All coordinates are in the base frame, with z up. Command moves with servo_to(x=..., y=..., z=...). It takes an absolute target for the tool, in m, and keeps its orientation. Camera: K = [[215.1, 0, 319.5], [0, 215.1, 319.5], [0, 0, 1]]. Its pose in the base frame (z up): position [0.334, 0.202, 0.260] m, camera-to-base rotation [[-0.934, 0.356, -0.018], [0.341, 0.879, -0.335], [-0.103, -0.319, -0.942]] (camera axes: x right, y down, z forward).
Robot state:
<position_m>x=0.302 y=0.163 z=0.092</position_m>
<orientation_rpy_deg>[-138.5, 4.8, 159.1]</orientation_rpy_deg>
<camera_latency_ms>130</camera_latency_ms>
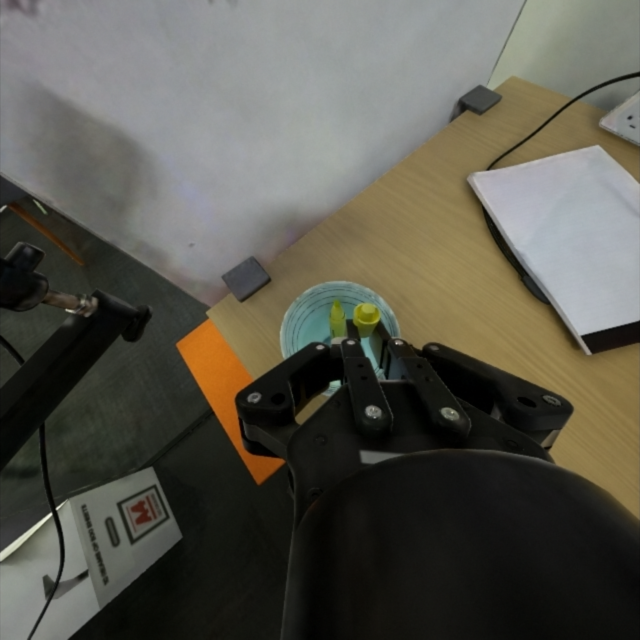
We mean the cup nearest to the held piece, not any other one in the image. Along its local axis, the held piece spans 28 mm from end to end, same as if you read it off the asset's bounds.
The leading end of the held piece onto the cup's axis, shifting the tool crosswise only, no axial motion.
servo_to(x=0.320, y=0.158, z=0.092)
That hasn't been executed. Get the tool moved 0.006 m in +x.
servo_to(x=0.308, y=0.163, z=0.092)
